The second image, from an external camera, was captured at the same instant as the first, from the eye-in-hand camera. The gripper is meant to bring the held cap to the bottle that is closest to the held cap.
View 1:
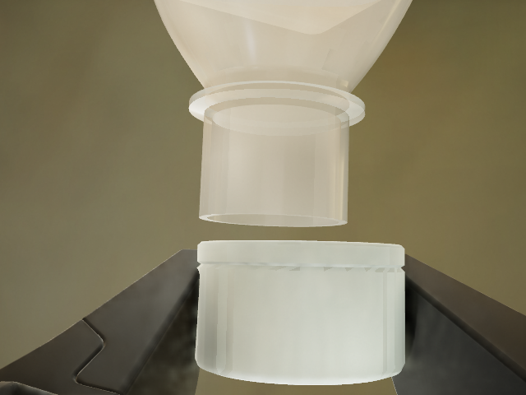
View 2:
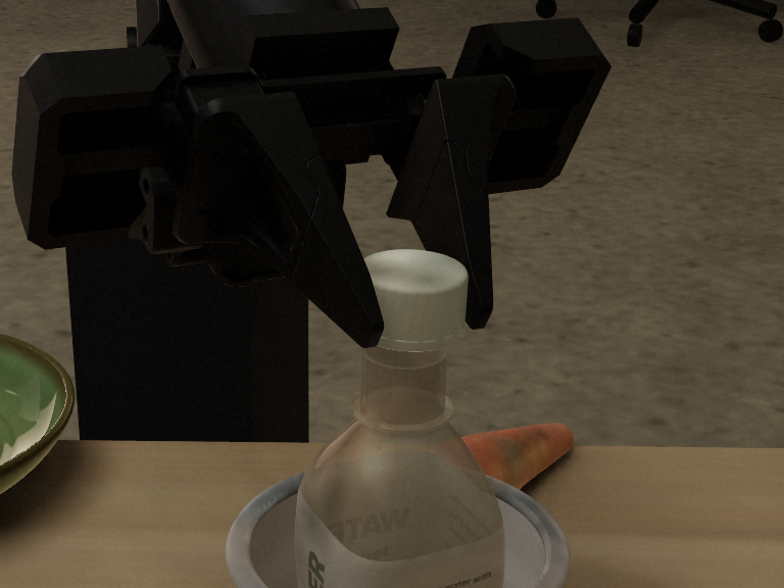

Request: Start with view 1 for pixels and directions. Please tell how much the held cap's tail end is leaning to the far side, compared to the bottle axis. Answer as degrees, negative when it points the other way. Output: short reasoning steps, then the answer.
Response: If it were straight, the held cap would be seen about 87° from end-on
It's seen about 88° from end-on
Its tail end leans 88 - 87 = 1° to the far side, so its leading end points to the near side
Answer: 1
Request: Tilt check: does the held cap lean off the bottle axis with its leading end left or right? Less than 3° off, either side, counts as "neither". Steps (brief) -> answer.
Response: Leading end at (300, 244)
10 mm back along its center line: (299, 307)
If it were straight, that would be at (298, 308)
The difference has a component of 1.2 px right
At about 6.37 px/mm, that's 1.2 / 6.37 = 0.2 mm
Its tail end leans asin(0.2 / 10) = 1° that way, so its leading end points left
Answer: neither
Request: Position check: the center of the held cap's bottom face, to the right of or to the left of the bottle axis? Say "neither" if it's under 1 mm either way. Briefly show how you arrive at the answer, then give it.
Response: Leading end at (300, 244), bottle at (272, 221)
Gap along the axis ≈ 4.0 mm
Pushed straight on, it lands at (300, 219)
Its miss has a component of 27.8 px right
Scale that way ≈ 6.1 px/mm
Offset = 27.8 / 6.1 = 4.6 mm
Answer: right
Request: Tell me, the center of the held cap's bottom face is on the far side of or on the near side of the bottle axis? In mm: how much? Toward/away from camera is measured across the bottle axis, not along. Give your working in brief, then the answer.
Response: View 1: leading end at (300, 244), bottle at (272, 221)
View 2: leading end at (409, 328), bottle at (404, 350)
Let g be the gap along the axis, d the offset away from view 1's camera, and s the offset to the right in view 1
s ≈ 4.6 mm
In view 1 it looks 3.5 mm out along the axis: 1.0 g + 0.09 d = 3.5
In view 2 it looks 1.2 mm across the axis (right is positive): 0.53 d + 0.85 s = 1.2
Solving: g = 4.0 mm, d = -5.1 mm
Answer: 5.1 mm to the near side
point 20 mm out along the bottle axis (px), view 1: (268, 342)
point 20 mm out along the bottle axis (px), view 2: (406, 286)
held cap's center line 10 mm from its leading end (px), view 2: (410, 297)
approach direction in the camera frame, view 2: [-0.02, 0.92, 0.39]
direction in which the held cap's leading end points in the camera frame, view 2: [-0.05, 0.92, 0.40]
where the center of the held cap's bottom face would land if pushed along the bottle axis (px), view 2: (408, 340)
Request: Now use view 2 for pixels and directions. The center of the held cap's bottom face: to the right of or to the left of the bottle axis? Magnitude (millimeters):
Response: 1.2 mm right
